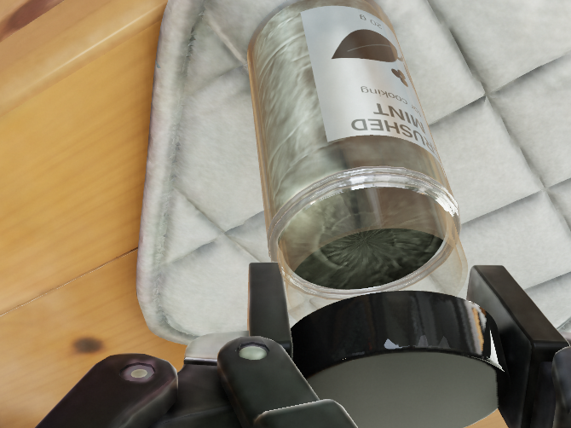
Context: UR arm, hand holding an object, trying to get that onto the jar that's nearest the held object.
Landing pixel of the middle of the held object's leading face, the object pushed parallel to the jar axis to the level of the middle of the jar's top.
(376, 300)

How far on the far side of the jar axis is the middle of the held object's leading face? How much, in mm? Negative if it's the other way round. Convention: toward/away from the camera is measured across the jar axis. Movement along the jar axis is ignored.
5.5

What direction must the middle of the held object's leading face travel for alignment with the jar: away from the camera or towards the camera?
towards

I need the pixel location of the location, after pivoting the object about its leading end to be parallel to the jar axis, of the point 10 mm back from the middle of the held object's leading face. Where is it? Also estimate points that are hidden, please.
(397, 389)

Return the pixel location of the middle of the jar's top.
(374, 286)

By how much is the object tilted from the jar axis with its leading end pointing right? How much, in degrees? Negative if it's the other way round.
4.2

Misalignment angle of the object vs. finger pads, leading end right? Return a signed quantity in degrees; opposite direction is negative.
-1.2

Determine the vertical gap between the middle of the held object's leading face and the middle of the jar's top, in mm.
11.7 mm

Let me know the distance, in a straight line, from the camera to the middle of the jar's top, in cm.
16.2 cm

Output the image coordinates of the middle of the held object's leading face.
(387, 346)

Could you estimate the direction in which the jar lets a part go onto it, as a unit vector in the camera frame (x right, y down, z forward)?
[-0.08, -0.72, 0.69]

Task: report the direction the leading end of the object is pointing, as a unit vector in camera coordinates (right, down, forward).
[-0.02, -0.77, 0.64]

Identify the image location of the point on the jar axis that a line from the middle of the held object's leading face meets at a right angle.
(385, 332)

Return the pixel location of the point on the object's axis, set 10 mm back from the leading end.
(394, 391)

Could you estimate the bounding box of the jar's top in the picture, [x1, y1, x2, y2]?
[281, 225, 467, 337]

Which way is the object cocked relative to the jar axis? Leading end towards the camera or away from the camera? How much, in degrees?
towards, 3.2°

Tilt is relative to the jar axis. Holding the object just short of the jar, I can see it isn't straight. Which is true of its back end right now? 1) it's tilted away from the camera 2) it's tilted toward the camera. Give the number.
1
